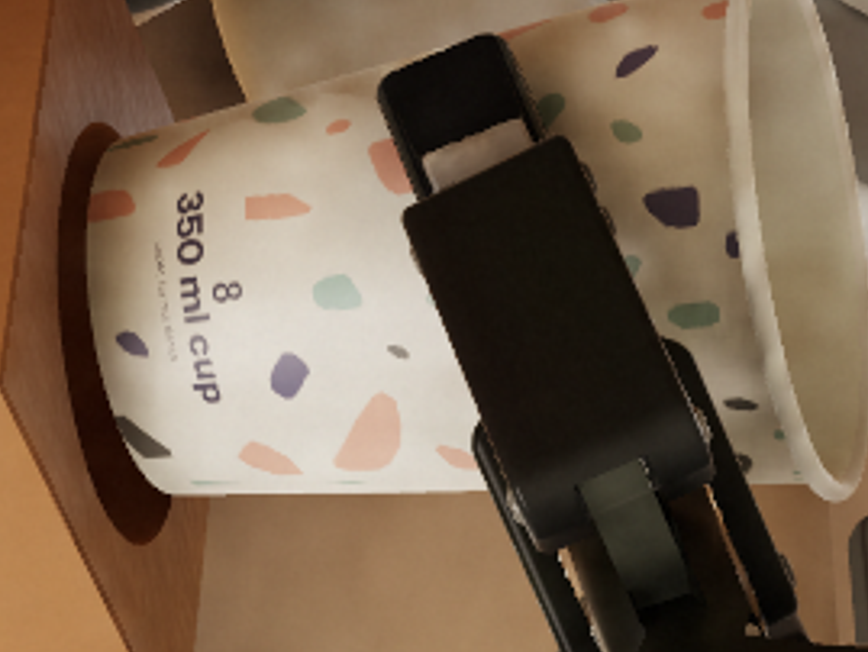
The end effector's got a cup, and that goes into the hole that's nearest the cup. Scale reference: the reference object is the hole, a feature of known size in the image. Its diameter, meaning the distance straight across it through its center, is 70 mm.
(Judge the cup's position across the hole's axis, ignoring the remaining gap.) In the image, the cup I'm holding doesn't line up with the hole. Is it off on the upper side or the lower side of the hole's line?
upper
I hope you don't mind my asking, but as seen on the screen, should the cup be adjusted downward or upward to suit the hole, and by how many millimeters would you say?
Downward, 2.3 mm
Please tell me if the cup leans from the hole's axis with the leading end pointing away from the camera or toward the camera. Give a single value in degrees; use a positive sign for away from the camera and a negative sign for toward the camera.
4
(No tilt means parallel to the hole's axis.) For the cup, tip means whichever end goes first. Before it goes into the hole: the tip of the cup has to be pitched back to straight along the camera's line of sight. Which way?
Toward the lens
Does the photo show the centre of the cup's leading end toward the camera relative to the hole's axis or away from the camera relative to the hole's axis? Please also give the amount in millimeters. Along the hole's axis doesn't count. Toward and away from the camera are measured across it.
Away, 2.6 mm
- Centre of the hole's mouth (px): (122, 334)
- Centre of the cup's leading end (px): (151, 316)
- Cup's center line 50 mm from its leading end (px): (442, 275)
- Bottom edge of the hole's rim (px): (145, 547)
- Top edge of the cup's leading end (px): (126, 135)
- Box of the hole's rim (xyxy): [57, 121, 181, 543]
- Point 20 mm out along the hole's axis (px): (239, 321)
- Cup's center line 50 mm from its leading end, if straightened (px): (448, 285)
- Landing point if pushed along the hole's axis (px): (124, 319)
